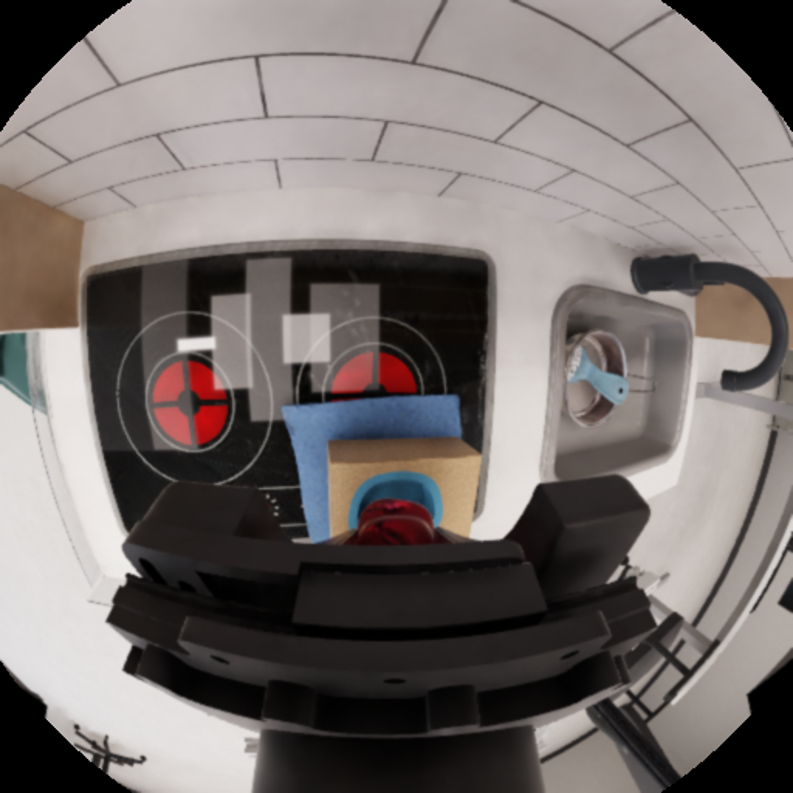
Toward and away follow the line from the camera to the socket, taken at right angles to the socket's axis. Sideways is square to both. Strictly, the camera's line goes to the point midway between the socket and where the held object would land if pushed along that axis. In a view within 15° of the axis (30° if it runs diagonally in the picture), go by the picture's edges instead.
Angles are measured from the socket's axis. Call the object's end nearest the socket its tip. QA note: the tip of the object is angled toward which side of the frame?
Right
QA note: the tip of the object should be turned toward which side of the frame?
Left
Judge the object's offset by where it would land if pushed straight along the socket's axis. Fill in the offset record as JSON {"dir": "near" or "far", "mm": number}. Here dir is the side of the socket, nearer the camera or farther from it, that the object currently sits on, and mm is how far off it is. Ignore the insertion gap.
{"dir": "far", "mm": 2.1}
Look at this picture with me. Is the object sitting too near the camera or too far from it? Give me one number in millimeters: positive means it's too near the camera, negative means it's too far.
-2.1 mm
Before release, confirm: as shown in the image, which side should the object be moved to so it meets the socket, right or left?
Right
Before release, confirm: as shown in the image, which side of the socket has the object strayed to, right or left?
Left
